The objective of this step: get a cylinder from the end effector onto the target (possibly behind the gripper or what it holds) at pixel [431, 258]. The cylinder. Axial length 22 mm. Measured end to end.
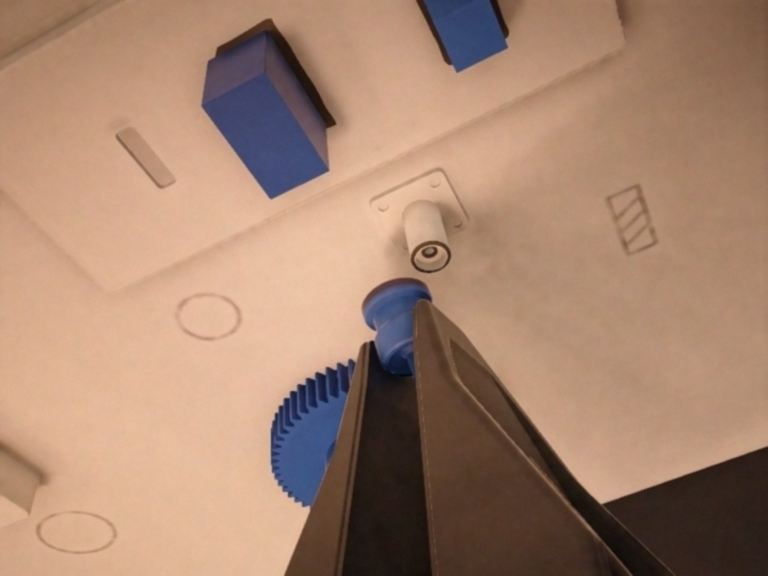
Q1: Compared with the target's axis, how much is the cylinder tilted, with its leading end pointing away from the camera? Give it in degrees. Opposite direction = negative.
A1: -11
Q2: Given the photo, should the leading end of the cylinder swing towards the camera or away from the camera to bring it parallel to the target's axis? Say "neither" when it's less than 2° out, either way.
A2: Away
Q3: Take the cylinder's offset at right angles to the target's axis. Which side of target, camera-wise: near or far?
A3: Far.
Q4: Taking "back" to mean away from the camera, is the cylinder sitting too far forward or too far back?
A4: too far back
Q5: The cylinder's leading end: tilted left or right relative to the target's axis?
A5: Left
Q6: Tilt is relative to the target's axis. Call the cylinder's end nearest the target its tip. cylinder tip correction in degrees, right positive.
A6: 8
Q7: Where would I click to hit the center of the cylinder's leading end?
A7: (394, 299)
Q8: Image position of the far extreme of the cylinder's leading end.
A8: (398, 319)
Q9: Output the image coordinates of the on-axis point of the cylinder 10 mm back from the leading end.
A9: (408, 337)
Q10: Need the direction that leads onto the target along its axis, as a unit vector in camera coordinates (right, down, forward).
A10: [-0.10, -0.66, 0.75]
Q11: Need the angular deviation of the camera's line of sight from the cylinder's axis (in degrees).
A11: 54
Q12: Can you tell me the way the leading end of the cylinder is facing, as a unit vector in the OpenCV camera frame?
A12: [-0.27, -0.75, 0.60]
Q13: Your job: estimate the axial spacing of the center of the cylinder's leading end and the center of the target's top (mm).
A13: 4.3
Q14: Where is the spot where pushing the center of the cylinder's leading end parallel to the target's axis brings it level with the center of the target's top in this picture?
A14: (392, 285)
